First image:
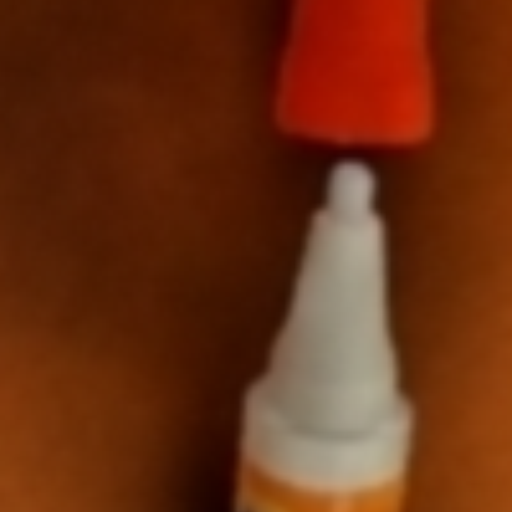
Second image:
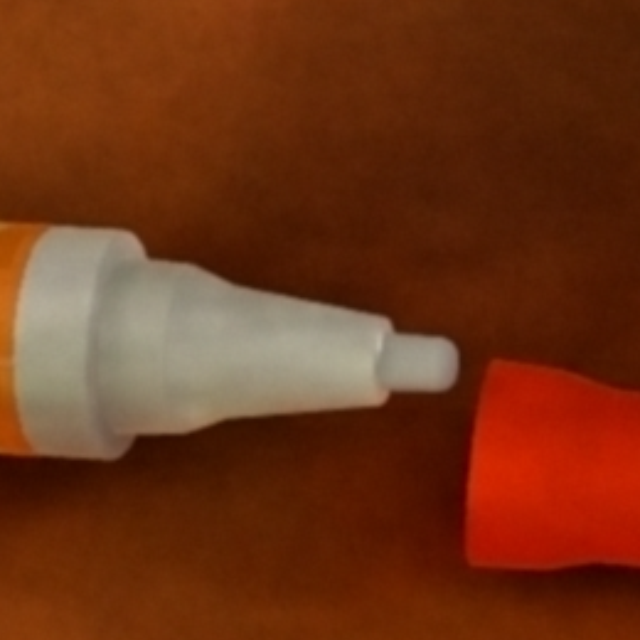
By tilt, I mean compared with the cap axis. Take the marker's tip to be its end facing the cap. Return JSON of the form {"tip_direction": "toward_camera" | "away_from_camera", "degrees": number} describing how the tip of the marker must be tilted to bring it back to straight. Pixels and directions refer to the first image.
{"tip_direction": "away_from_camera", "degrees": 5}
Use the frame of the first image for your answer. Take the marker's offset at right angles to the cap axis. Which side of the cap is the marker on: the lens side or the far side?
the lens side
